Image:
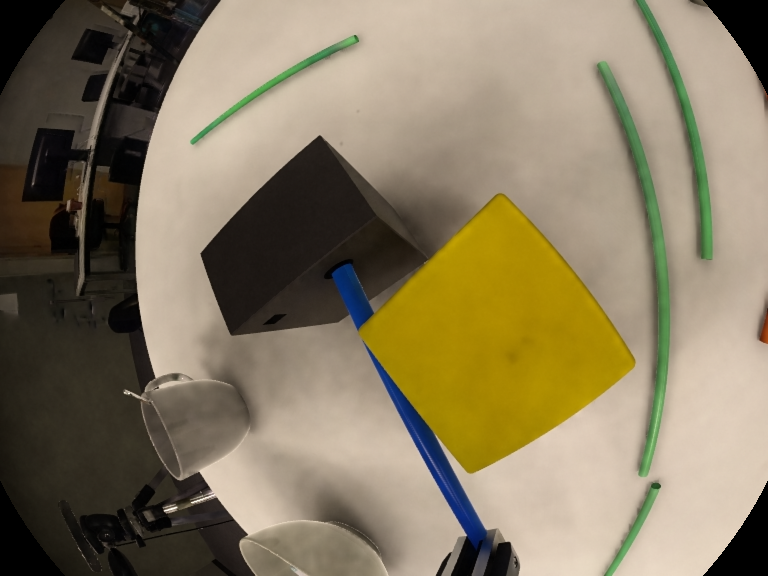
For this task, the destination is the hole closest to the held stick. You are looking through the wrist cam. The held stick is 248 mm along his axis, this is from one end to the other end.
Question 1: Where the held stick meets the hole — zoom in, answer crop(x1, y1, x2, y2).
crop(300, 240, 400, 340)
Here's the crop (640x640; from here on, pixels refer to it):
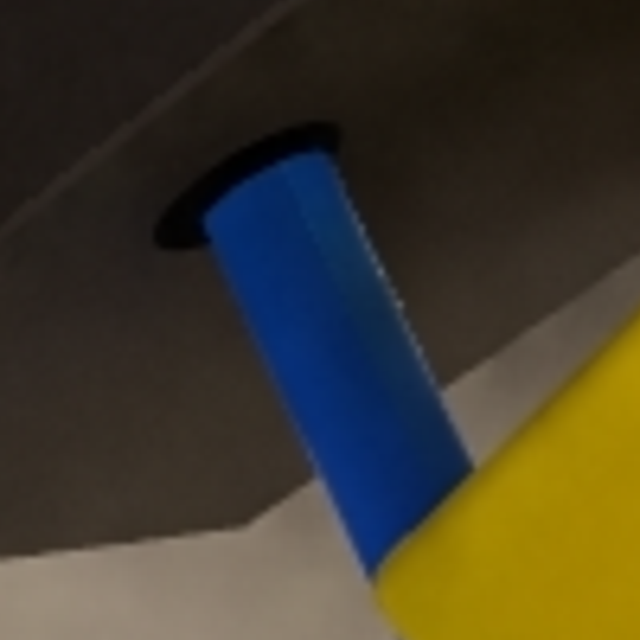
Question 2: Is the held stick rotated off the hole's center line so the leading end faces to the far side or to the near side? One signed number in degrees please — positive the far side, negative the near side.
-4
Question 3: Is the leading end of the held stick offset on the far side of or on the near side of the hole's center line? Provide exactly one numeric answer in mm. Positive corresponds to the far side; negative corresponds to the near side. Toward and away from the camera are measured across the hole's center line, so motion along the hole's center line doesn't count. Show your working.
Leading end at (264, 187), hole at (248, 188)
Gap along the axis ≈ 0.6 mm
Pushed straight in, it lands at (259, 178)
Its miss has a component of 2.5 px to the near side
Scale that way ≈ 5.93 px/mm
Offset = 2.5 / 5.93 = 0.4 mm
So: -0.4
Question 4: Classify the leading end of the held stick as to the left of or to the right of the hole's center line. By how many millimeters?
0.8 mm right
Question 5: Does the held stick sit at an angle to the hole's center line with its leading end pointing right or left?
Right
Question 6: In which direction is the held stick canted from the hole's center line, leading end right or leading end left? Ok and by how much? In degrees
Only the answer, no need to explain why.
5° right
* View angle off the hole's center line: 70°
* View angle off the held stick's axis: 75°
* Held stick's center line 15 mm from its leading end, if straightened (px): (397, 412)
